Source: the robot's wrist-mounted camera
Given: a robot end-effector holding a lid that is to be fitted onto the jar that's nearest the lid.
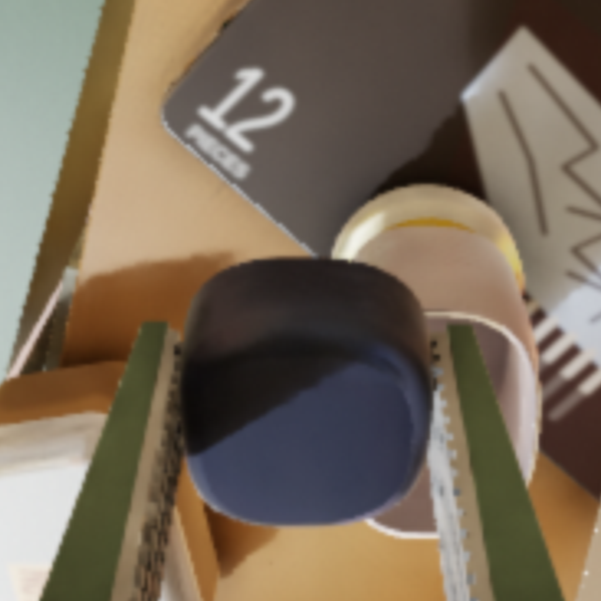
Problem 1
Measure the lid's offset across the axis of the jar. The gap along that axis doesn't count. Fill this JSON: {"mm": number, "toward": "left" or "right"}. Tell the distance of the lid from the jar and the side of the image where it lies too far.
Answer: {"mm": 25.7, "toward": "left"}
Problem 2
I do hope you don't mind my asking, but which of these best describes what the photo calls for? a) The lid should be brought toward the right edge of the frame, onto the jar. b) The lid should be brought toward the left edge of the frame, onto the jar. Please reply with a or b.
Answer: a
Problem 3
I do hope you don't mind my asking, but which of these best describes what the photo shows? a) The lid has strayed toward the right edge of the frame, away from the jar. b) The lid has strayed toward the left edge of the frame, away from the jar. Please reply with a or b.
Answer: b
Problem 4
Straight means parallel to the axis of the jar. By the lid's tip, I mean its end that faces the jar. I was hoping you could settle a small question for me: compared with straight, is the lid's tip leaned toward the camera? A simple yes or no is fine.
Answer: Yes
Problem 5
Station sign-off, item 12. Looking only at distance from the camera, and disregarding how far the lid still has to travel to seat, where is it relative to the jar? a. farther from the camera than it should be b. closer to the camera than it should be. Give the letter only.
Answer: b
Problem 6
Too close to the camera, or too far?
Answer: Too close.
